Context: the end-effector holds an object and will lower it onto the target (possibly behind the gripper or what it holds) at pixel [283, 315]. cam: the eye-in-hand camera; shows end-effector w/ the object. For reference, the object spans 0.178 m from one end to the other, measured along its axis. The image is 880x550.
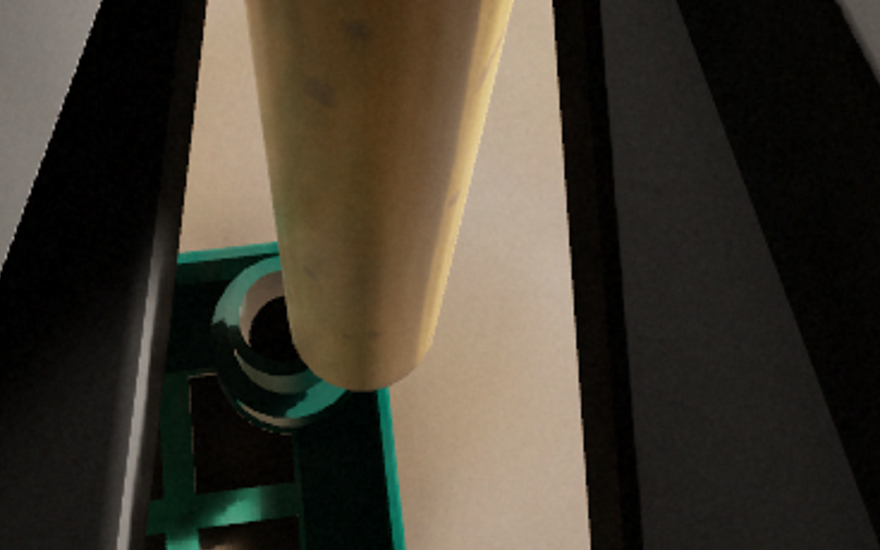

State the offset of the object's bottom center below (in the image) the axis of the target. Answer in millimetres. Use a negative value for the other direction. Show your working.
Bottom at (362, 314), target at (283, 315)
Gap along the axis ≈ 4.5 mm
Pushed straight on, it lands at (362, 318)
Its miss has a component of 2.7 px down in the image
Scale that way ≈ 7.69 px/mm
Offset = 2.7 / 7.69 = 0.4 mm
Answer: 0.4
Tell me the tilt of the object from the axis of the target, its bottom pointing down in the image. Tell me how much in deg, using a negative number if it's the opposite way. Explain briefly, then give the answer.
Bottom at (362, 314)
50 mm back along its center line: (368, 208)
If it were straight, that would be at (368, 251)
The difference has a component of 43.4 px up in the image
At about 9.75 px/mm, that's 43.4 / 9.75 = 4.5 mm
Its rear end leans asin(4.5 / 50) = 5° that way, so its bottom points down in the image
Answer: 5
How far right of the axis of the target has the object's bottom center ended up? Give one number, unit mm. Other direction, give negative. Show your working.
Bottom at (362, 314), target at (283, 315)
Gap along the axis ≈ 4.5 mm
Pushed straight on, it lands at (362, 318)
Its miss has a component of 79.1 px right
Scale that way ≈ 7.42 px/mm
Offset = 79.1 / 7.42 = 10.7 mm
Answer: 10.7
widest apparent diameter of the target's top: 121 px
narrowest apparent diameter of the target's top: 114 px
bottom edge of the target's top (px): (281, 376)
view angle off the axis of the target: 7°
